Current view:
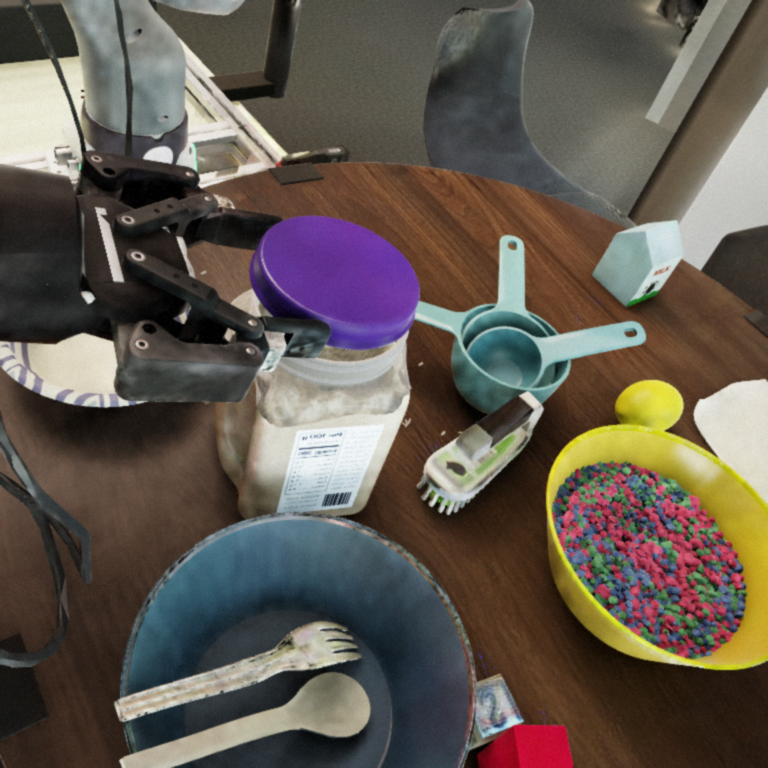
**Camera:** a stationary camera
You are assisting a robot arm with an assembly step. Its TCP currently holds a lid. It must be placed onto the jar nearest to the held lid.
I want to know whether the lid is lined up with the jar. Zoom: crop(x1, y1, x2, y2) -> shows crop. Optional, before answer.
crop(190, 90, 500, 400)
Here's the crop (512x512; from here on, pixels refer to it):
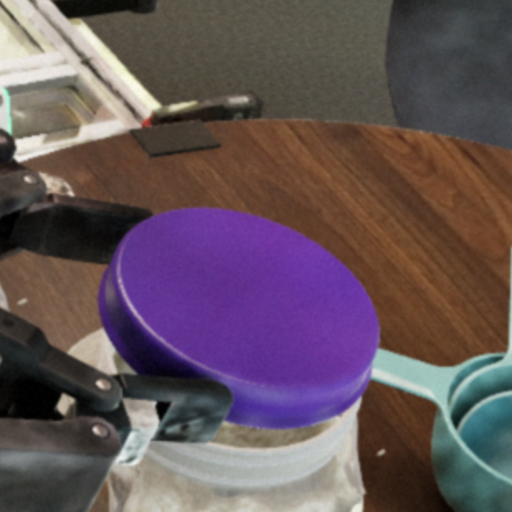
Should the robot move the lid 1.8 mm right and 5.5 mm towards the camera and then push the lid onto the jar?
No. Swing the lid's tail end 5 degrees left and 3 degrees towards the camera, pivoting on its lower end. Then make that move, and push it straight on.
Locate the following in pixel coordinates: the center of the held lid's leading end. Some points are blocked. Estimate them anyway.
(238, 326)
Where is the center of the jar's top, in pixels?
(236, 355)
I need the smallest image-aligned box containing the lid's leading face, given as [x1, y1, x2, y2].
[98, 235, 371, 429]
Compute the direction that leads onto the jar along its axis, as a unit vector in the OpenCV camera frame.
[-0.24, 0.64, 0.73]
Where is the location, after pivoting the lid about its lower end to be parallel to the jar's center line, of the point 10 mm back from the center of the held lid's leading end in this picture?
(244, 303)
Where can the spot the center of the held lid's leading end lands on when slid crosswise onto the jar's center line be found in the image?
(241, 338)
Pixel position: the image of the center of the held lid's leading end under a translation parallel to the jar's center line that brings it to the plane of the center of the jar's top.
(234, 343)
